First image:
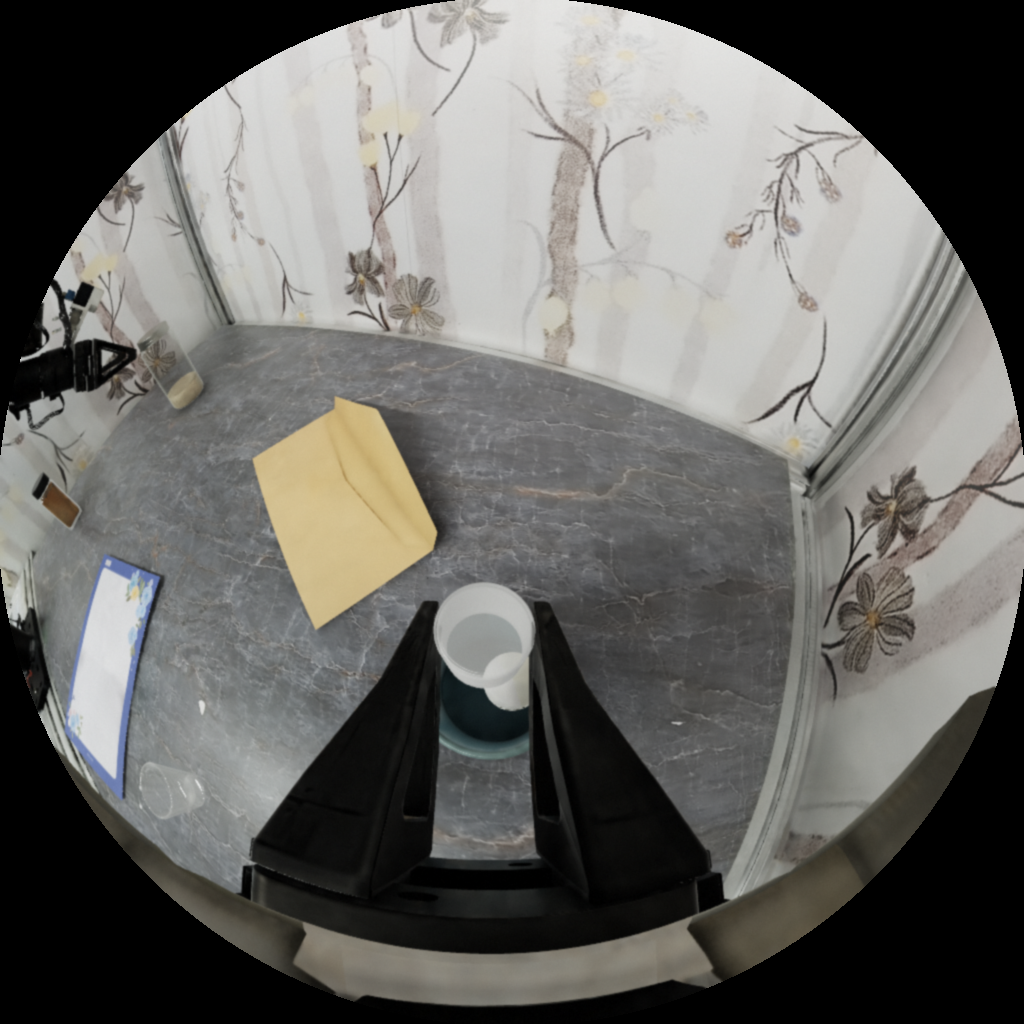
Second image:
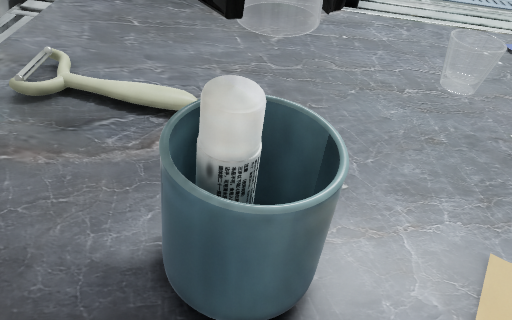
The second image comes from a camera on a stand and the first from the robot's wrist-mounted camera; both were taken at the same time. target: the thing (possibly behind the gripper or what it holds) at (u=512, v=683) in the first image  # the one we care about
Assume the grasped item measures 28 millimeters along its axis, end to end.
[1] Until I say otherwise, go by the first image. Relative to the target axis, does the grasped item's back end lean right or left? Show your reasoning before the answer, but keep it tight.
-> Bottom at (484, 649)
20 mm back along its center line: (484, 635)
If it were straight, that would be at (479, 635)
The difference has a component of 4.9 px right
At about 3.79 px/mm, that's 4.9 / 3.79 = 1.3 mm
Its back end leans asin(1.3 / 20) = 4° that way, so its bottom points left
=> Right

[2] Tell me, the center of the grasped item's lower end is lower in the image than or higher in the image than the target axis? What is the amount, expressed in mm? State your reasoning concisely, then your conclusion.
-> Bottom at (484, 649), target at (512, 683)
Gap along the axis ≈ 27.0 mm
Pushed straight on, it lands at (488, 661)
Its miss has a component of 21.7 px up in the image
Scale that way ≈ 2.5 px/mm
Offset = 21.7 / 2.5 = 8.7 mm
=> 8.7 mm higher

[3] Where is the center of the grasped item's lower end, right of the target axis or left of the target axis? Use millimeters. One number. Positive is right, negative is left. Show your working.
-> Bottom at (484, 649), target at (512, 683)
Gap along the axis ≈ 27.0 mm
Pushed straight on, it lands at (488, 661)
Its miss has a component of 23.5 px left
Scale that way ≈ 2.61 px/mm
Offset = 23.5 / 2.61 = 9.0 mm
=> -9.0
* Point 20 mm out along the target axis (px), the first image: (512, 678)
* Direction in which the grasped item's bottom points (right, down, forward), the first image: [-0.07, 0.54, 0.84]
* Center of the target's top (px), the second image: (234, 83)
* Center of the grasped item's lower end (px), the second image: (277, 18)
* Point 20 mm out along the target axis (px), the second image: (239, 29)
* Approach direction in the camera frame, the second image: [-0.11, 0.76, 0.64]
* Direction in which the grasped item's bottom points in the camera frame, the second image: [-0.05, 0.75, 0.66]
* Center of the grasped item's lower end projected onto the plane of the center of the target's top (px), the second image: (266, 94)

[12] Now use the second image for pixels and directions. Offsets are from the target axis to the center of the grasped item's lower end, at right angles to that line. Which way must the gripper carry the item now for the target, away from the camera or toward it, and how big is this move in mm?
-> Away from the camera, 4.6 mm.

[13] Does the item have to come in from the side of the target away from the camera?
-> No
